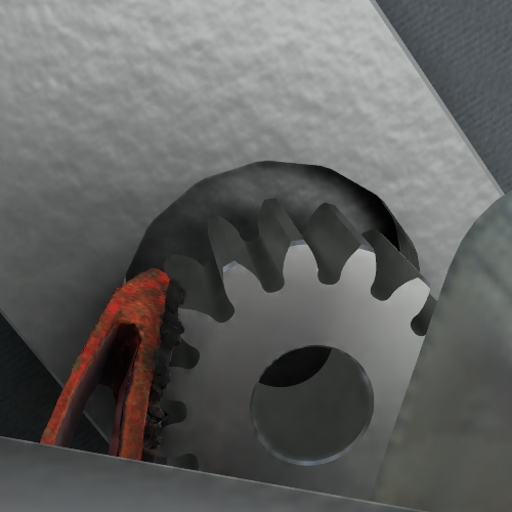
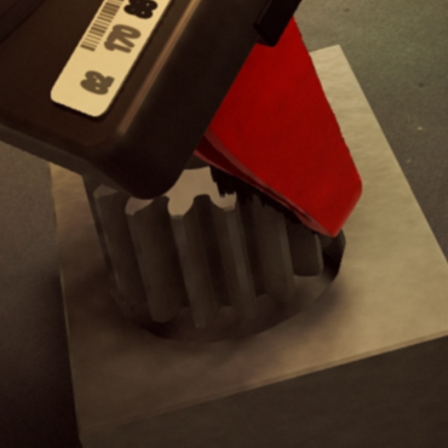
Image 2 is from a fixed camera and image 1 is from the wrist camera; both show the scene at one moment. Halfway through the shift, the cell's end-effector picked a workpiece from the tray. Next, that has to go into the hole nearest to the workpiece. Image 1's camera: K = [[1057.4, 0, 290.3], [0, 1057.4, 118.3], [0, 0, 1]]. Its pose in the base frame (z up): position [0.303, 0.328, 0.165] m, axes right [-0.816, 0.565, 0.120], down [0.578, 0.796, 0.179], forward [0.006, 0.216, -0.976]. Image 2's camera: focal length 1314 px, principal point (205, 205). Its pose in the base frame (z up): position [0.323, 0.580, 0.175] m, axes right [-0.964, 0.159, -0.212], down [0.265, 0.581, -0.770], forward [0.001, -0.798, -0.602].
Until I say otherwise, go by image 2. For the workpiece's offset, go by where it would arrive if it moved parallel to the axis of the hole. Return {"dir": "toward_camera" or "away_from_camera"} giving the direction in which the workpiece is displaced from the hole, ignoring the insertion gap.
{"dir": "toward_camera"}
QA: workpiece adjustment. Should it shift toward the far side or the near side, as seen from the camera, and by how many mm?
Far side, 3 mm
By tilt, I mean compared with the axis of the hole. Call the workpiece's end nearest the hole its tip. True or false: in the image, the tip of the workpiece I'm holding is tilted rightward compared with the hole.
False
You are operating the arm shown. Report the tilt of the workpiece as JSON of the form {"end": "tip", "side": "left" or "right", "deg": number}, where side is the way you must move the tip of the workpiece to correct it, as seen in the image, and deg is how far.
{"end": "tip", "side": "right", "deg": 3}
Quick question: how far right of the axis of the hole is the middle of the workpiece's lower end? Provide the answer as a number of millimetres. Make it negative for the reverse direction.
-1
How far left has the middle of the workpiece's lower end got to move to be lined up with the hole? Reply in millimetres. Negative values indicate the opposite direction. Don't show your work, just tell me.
-1
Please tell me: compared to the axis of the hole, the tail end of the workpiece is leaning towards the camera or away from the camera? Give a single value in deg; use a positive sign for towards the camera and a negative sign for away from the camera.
-1
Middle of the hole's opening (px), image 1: (275, 309)
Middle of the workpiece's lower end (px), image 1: (283, 337)
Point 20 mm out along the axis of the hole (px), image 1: (291, 363)
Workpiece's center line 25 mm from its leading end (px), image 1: (312, 404)
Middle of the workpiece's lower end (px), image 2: (219, 252)
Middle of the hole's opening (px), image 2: (226, 257)
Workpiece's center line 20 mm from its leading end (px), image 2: (201, 167)
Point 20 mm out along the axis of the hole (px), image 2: (204, 175)
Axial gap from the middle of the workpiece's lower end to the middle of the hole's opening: 4 mm
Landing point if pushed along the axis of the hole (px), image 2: (223, 267)
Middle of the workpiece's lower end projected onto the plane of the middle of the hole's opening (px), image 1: (280, 327)
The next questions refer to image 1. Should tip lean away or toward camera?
toward
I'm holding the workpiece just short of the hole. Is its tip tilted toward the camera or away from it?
Away from the camera.
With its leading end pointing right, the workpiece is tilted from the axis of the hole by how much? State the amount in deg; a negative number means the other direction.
-3
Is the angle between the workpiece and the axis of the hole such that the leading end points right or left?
Left
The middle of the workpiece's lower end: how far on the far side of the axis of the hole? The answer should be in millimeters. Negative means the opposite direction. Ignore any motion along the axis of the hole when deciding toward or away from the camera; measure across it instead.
3
